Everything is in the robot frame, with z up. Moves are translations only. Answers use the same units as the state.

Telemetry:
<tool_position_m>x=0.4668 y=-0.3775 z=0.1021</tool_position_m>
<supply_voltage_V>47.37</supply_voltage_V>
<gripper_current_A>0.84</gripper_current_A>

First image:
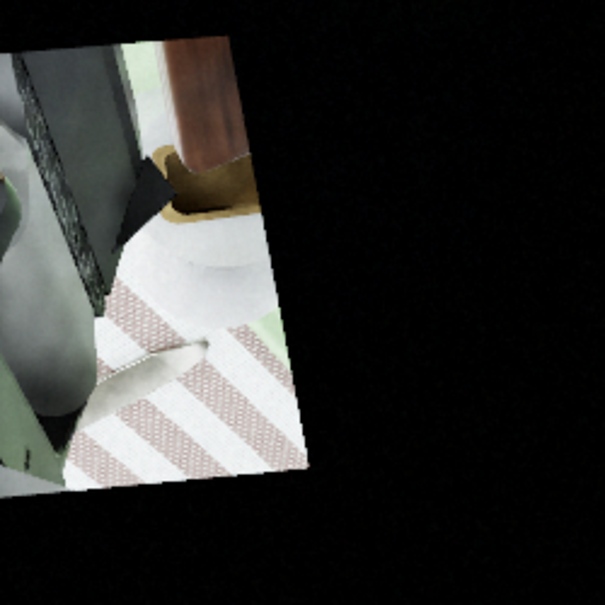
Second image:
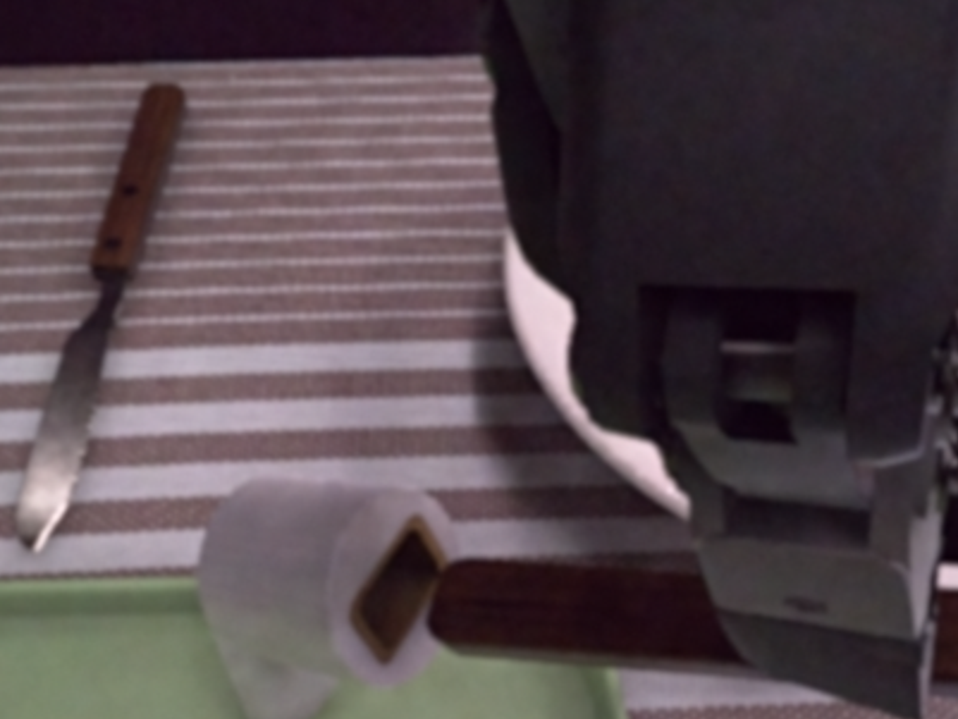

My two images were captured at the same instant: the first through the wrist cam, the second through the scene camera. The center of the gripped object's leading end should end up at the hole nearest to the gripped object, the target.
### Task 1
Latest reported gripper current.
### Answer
0.84 A
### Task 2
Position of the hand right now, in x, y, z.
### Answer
x=0.4668 y=-0.3775 z=0.1021
